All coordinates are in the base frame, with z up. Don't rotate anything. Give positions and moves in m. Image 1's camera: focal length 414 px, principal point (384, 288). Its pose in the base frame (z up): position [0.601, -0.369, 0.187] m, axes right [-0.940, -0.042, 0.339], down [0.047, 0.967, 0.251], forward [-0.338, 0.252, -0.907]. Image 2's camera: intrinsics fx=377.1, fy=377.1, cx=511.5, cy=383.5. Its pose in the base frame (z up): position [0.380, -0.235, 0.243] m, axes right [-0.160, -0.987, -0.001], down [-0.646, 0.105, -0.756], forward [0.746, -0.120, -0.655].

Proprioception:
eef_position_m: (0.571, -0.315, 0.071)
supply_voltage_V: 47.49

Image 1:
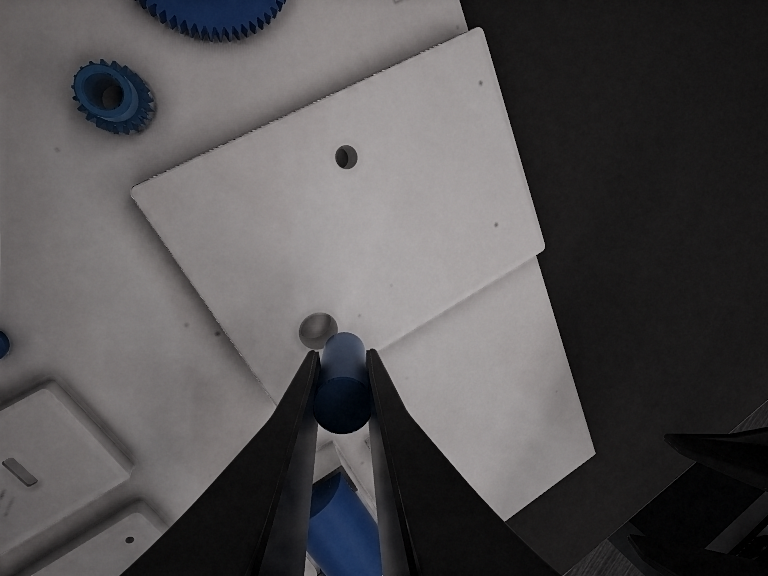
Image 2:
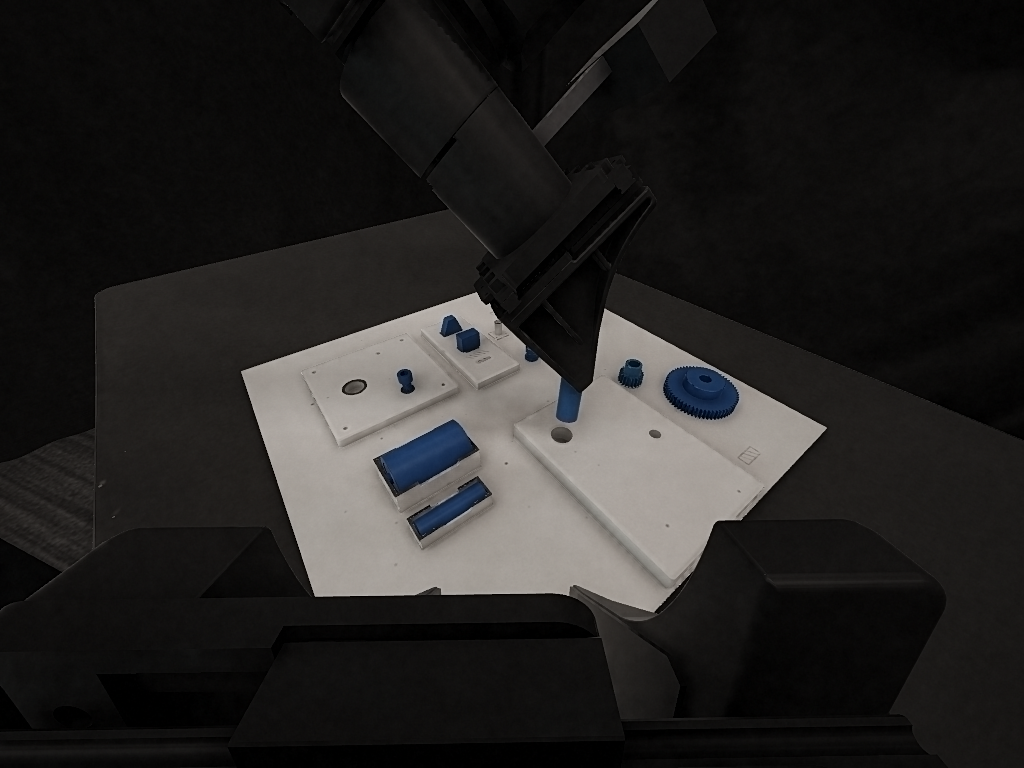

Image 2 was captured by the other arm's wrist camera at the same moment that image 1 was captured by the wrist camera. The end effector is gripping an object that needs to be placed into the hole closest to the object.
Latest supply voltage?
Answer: 47.49 V
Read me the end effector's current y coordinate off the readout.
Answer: -0.315 m
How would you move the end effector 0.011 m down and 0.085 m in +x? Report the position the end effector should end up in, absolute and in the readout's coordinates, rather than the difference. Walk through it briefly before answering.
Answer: Now at (0.571, -0.315, 0.071)
Move by (0.085, 0.000, -0.011)
x: 0.571 + 0.085 = 0.656
y: -0.315 + 0.000 = -0.315
z: 0.071 - 0.011 = 0.060
Answer: (0.656, -0.315, 0.060)
